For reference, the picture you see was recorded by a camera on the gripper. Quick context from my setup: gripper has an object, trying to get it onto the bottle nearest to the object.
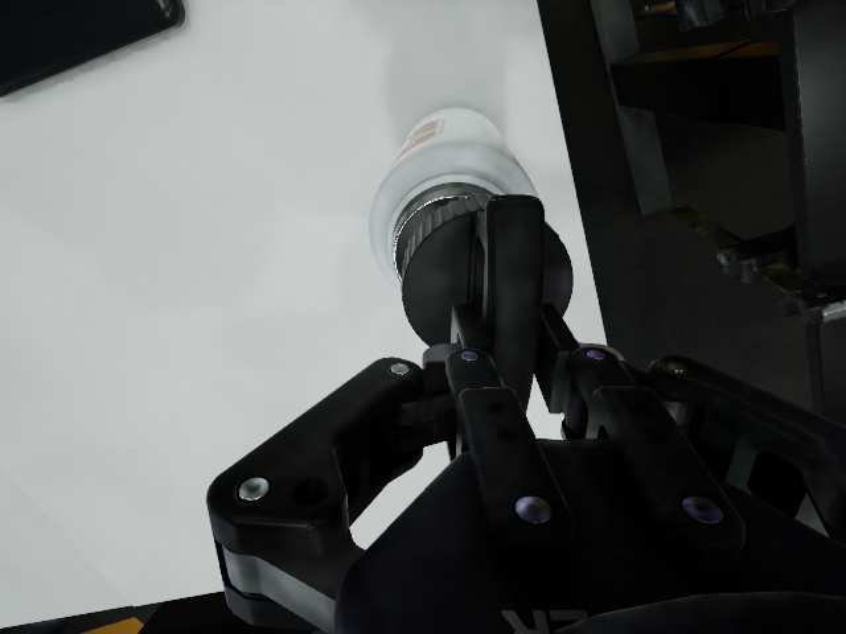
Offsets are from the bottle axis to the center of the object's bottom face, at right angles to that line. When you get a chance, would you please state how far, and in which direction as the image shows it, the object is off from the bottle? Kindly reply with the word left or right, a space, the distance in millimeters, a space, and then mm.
right 10.5 mm
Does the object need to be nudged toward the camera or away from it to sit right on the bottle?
Toward it
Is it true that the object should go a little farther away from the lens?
No
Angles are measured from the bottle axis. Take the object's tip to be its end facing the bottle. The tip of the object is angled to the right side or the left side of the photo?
It is angled to the left side.
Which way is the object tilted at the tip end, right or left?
Left
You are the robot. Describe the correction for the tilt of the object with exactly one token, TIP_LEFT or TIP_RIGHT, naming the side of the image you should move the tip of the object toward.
TIP_RIGHT
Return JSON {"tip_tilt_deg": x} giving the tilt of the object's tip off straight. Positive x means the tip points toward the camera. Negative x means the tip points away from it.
{"tip_tilt_deg": 2}
